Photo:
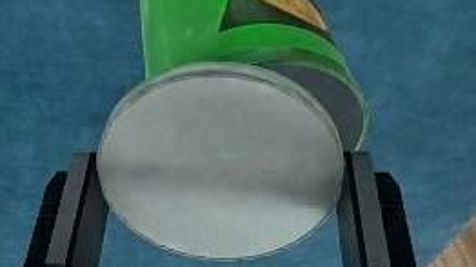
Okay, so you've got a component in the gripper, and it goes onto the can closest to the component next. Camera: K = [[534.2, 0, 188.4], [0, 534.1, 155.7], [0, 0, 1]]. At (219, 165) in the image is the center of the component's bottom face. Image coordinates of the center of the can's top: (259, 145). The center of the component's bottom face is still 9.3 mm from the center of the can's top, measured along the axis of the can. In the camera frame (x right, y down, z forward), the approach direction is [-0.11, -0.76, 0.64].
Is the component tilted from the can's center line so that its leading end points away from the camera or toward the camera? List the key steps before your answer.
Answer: If it were straight, the component would be seen about 52° from end-on
It's seen about 40° from end-on
Its tail end leans 52 - 40 = 12° toward the camera, so its leading end points away from the camera
Answer: Away
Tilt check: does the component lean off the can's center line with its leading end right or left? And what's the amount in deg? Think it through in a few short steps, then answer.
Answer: Leading end at (219, 165)
10 mm back along its center line: (217, 189)
If it were straight, that would be at (224, 193)
The difference has a component of 5.2 px left
At about 3.58 px/mm, that's 5.2 / 3.58 = 1.5 mm
Its tail end leans asin(1.5 / 10) = 9° that way, so its leading end points right
Answer: 9 degrees right
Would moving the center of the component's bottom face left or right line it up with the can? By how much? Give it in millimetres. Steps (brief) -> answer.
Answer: Leading end at (219, 165), can at (259, 145)
Gap along the axis ≈ 9.3 mm
Pushed straight on, it lands at (214, 142)
Its miss has a component of 42.6 px left
Scale that way ≈ 3.27 px/mm
Offset = 42.6 / 3.27 = 13.0 mm
Answer: 13.0 mm right
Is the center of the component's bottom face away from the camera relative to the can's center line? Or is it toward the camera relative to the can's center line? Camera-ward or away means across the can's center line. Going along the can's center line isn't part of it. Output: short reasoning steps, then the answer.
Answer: Leading end at (219, 165), can at (259, 145)
Gap along the axis ≈ 9.3 mm
Pushed straight on, it lands at (214, 142)
Its miss has a component of 12.9 px toward the camera
Scale that way ≈ 2.11 px/mm
Offset = 12.9 / 2.11 = 6.1 mm
Answer: Toward
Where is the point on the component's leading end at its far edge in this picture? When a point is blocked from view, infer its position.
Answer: (236, 245)
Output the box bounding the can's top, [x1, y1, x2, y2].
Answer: [150, 59, 367, 209]
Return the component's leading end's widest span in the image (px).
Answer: 241
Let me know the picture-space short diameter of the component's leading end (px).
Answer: 184
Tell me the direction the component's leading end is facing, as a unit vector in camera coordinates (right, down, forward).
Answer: [0.08, -0.63, 0.77]
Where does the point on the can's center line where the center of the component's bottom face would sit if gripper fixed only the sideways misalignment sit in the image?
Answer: (265, 169)
